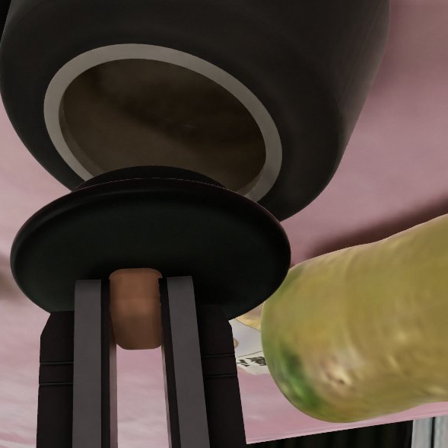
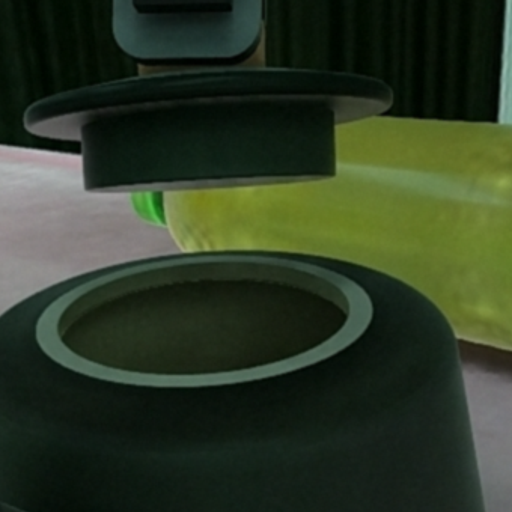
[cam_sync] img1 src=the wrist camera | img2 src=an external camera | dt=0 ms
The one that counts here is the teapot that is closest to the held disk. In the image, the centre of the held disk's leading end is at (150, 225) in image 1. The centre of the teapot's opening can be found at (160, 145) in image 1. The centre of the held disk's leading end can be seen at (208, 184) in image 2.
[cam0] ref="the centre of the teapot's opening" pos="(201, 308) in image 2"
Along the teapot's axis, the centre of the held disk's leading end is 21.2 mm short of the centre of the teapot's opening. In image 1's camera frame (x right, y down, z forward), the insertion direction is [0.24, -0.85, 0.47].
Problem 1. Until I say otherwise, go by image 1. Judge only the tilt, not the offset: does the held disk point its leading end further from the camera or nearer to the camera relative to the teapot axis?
further
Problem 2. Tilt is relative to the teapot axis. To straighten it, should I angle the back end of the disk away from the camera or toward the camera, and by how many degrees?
Away from the camera, 3.5 degrees
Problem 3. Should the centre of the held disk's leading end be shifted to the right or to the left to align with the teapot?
left
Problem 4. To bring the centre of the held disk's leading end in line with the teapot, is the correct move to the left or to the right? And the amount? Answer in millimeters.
left, 3.4 mm
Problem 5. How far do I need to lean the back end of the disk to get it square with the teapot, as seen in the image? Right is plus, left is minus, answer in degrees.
-15.4°
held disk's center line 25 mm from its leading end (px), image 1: (152, 324)
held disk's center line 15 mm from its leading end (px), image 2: (204, 94)
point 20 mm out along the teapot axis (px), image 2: (192, 197)
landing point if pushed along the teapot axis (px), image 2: (216, 301)
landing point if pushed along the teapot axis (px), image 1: (172, 154)
